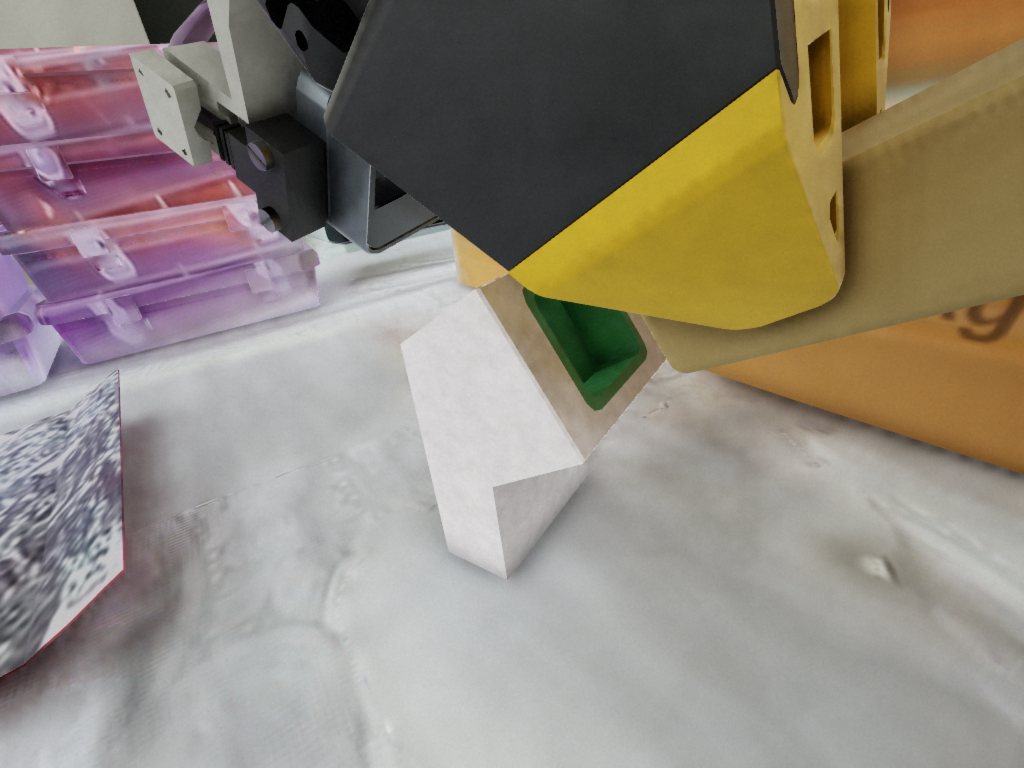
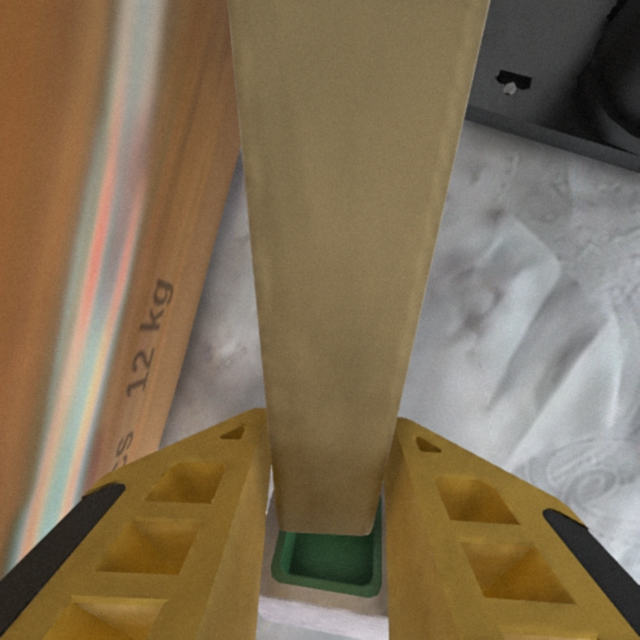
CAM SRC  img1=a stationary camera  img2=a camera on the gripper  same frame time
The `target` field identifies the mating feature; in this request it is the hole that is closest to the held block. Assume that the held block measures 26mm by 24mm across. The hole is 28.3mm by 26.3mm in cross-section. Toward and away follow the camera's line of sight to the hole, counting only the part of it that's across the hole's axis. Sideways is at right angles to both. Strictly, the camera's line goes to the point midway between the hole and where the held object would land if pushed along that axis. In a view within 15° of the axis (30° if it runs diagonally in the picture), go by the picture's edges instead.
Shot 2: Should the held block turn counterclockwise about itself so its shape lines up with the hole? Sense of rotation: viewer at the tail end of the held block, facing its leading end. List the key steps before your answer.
Across its leading end, its midline runs from (284, 491) to (366, 495)
Matched to the hole, that would run from (285, 486) to (366, 500)
So it's rolled about 7° counterclockwise
Final answer: No
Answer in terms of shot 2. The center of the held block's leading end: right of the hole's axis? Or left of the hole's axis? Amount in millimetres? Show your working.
Leading end at (325, 493), hole at (329, 529)
Gap along the axis ≈ 18.6 mm
Pushed straight in, it lands at (330, 521)
Its miss has a component of 2.5 px right
Scale that way ≈ 3.05 px/mm
Offset = 2.5 / 3.05 = 0.8 mm
Final answer: Right, 0.8 mm
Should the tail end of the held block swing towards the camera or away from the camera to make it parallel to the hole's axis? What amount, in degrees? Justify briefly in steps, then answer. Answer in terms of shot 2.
Leading end at (325, 493)
50 mm back along its center line: (332, 363)
If it were straight, that would be at (301, 372)
The difference has a component of 3.8 px away from the camera
At about 3.24 px/mm, that's 3.8 / 3.24 = 1.2 mm
Its tail end leans asin(1.2 / 50) = 1° that way, so its leading end points towards the camera
Final answer: Towards, 1 degree
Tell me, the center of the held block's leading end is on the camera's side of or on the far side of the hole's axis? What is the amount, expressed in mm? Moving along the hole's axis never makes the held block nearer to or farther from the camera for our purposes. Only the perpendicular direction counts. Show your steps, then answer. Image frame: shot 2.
Shot 2: leading end at (325, 493), hole at (329, 529)
Shot 1: leading end at (668, 298), hole at (592, 324)
Let g be the gap along the axis, d the offset away from shot 2's camera, and s the offset to the right in shot 2
s ≈ 0.8 mm
In shot 2 it looks 9.0 mm out along the axis: 0.38 g + 0.93 d - 0.01 s = 9.0
In shot 1 it looks 15.8 mm out along the axis: 0.84 g + 0.24 d - 0.48 s = 15.8
Solving: g = 18.7 mm, d = 2.1 mm
Final answer: Far side, 2.1 mm
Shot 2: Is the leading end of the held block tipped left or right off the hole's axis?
Left
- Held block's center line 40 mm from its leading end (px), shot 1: (915, 204)
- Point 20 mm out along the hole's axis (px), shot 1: (668, 285)
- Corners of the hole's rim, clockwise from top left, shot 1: (529, 294), (590, 258), (642, 349), (594, 402)
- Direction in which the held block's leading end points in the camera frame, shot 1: [-0.61, 0.19, 0.77]
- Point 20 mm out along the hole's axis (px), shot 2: (323, 499)
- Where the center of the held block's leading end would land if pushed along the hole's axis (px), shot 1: (597, 333)
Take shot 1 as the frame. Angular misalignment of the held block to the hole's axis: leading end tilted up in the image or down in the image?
Up
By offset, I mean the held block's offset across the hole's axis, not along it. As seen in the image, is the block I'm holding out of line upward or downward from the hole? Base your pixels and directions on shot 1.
downward
